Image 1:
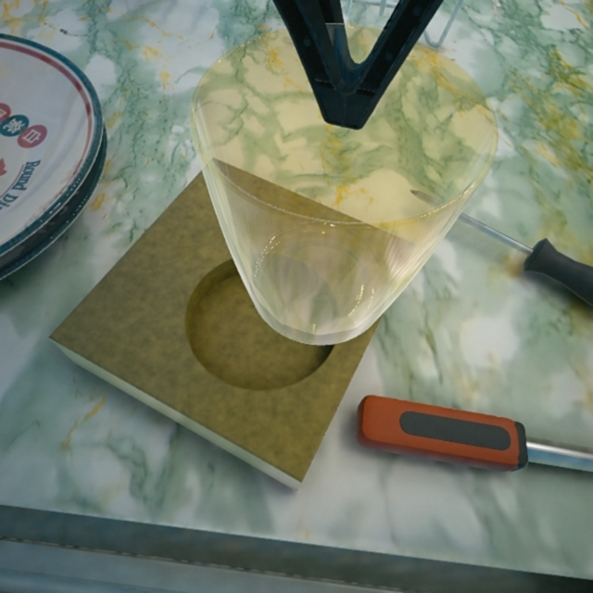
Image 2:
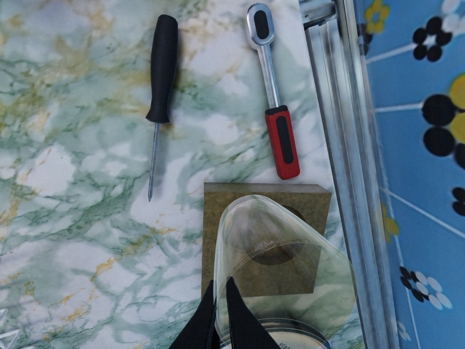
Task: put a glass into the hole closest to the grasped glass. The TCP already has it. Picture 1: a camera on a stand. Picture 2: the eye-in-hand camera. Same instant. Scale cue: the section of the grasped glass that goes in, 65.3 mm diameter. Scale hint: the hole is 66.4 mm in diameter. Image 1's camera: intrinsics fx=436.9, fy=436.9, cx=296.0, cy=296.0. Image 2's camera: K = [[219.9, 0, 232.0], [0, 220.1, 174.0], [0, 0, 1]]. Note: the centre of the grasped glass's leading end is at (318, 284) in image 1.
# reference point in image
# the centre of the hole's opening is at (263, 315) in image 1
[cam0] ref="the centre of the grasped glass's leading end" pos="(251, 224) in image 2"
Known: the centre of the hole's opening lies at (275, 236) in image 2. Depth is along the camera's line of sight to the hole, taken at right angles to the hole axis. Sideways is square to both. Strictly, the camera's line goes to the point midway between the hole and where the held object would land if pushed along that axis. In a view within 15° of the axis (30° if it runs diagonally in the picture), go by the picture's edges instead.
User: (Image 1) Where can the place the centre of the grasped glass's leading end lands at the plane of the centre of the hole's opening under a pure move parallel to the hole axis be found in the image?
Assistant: (317, 285)

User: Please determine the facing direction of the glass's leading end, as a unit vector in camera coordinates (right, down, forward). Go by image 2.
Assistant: [-0.14, -0.28, 0.95]

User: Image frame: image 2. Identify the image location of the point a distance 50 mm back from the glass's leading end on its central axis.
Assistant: (266, 257)

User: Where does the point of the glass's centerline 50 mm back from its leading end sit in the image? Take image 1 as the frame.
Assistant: (329, 209)

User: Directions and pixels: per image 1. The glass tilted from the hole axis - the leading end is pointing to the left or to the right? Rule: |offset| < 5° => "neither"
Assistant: neither

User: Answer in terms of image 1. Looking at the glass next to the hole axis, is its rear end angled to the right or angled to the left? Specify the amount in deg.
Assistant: Left, 1°

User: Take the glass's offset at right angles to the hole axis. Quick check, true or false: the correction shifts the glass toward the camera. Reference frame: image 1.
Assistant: True

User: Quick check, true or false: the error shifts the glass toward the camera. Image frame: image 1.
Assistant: False

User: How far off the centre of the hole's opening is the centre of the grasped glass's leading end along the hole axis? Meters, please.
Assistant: 0.001 m

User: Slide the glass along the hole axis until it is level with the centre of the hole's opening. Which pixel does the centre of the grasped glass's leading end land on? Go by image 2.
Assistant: (251, 223)

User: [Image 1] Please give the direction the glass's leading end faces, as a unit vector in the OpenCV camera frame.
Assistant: [-0.04, 0.50, 0.86]

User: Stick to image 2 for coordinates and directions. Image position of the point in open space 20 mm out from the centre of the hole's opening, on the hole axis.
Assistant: (282, 248)
